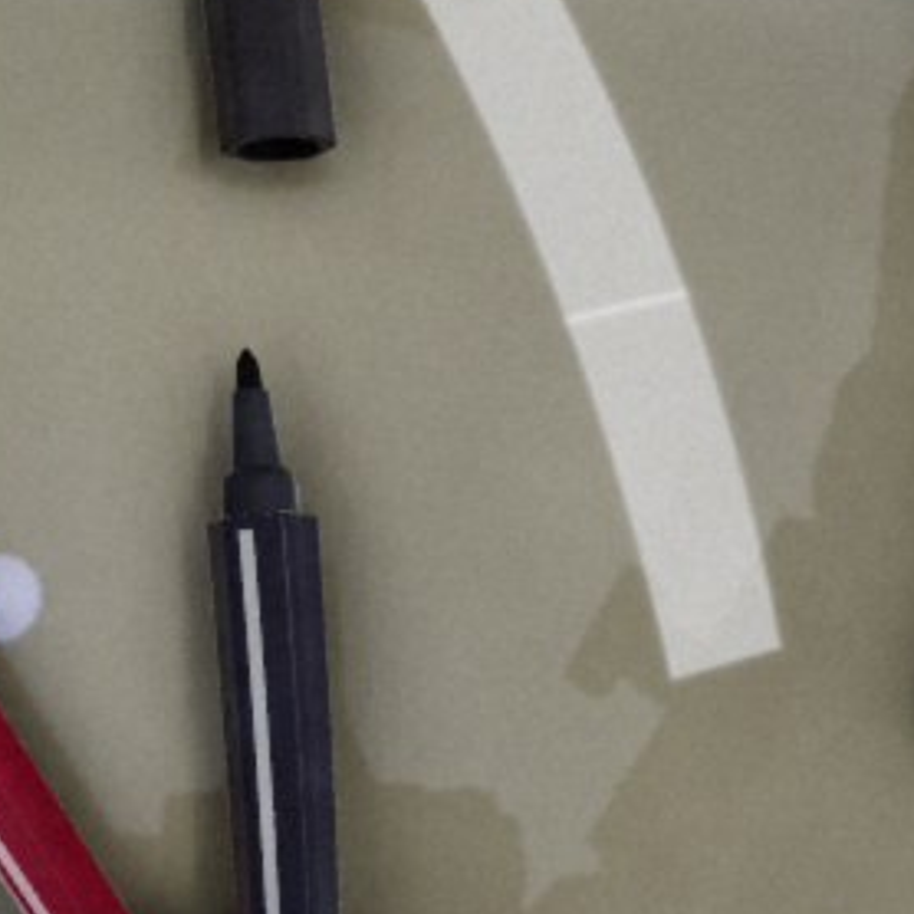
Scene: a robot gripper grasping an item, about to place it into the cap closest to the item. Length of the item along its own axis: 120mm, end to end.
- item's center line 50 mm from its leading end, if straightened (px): [277, 815]
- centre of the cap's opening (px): [278, 149]
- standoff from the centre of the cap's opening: 21 mm
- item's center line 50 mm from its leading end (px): [284, 833]
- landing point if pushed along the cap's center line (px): [226, 151]
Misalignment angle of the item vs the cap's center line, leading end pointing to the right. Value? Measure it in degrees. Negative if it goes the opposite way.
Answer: -1
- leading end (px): [245, 348]
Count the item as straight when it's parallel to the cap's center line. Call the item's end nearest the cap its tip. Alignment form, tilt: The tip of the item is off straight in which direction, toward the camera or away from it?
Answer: The tip is off straight by 8° away from the camera.
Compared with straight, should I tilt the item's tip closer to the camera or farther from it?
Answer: Closer to the camera.
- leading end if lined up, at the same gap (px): [296, 345]
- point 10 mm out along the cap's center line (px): [287, 239]
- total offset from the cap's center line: 5 mm
